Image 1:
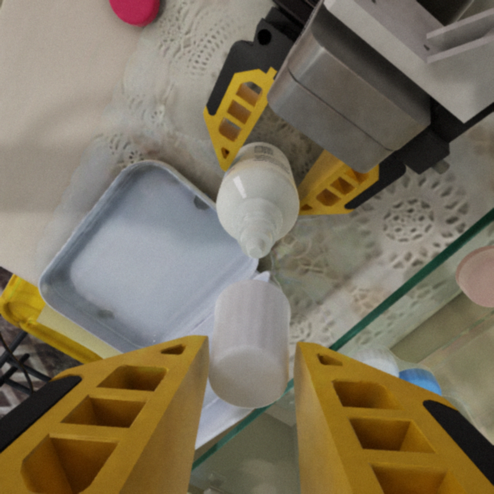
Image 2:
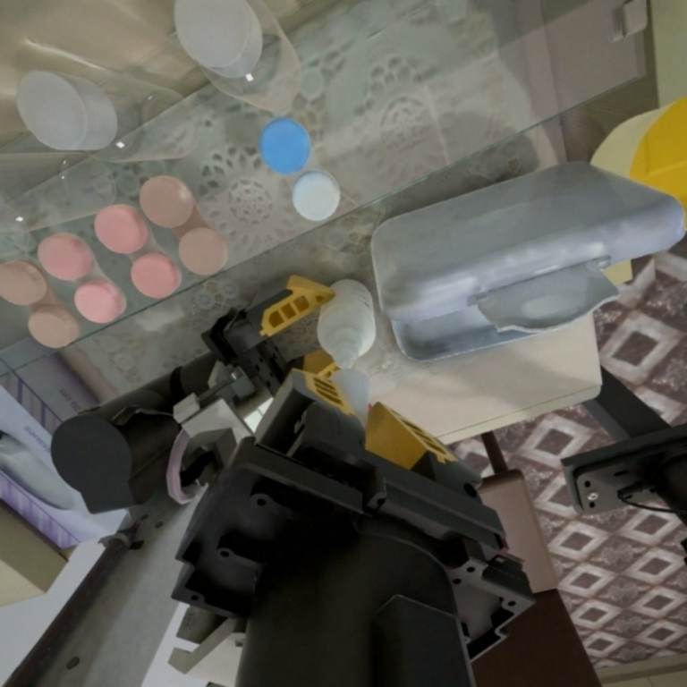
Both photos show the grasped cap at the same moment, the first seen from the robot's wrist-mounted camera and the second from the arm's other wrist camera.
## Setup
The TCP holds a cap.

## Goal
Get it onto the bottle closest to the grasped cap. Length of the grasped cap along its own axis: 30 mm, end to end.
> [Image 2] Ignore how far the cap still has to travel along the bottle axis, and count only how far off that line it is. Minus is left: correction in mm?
-2.8 mm
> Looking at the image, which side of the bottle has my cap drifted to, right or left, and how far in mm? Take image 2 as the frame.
Right, 2.8 mm
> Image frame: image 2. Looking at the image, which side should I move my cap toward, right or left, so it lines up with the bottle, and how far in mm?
Left, 2.8 mm
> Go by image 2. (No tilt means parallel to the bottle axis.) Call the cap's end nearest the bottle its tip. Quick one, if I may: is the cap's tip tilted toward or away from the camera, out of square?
Toward
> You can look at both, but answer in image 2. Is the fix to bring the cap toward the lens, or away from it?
Away from the lens, 5.2 mm.
